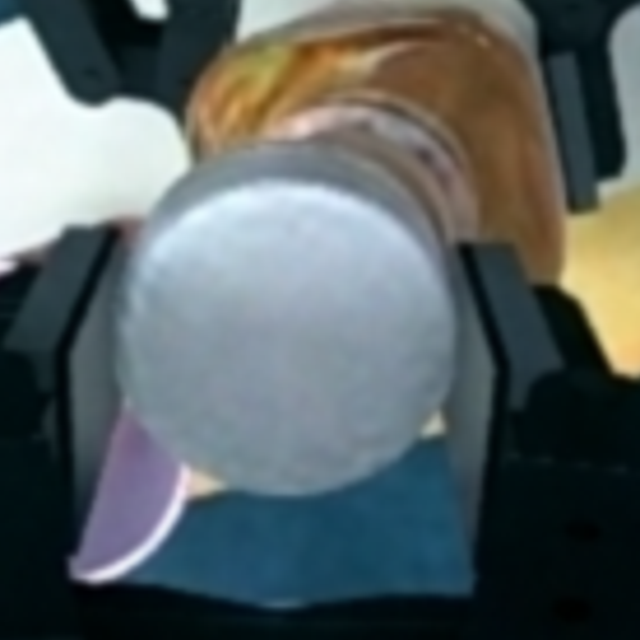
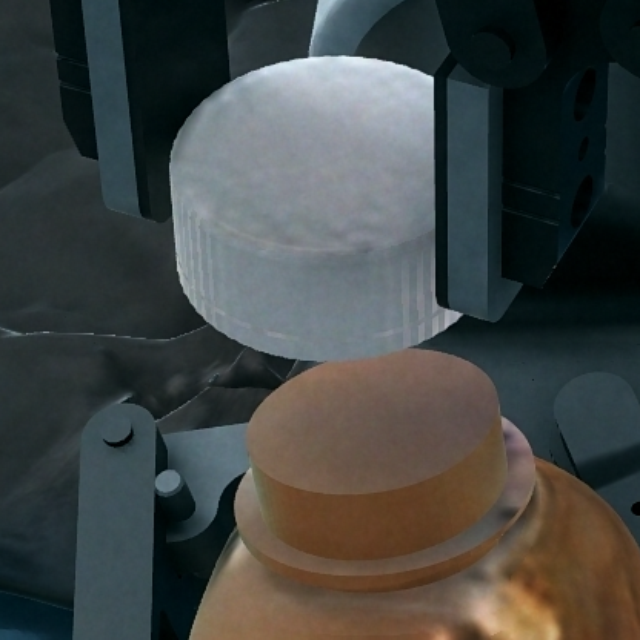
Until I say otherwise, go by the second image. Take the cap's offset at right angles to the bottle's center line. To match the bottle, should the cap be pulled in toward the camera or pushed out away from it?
Pulled in
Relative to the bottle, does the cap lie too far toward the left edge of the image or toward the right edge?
It lies too far toward the left edge.
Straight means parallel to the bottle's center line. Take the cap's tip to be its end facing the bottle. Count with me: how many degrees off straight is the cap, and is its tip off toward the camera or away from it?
11 degrees, away from the camera.
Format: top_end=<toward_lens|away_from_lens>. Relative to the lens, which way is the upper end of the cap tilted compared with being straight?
top_end=toward_lens
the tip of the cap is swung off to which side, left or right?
left
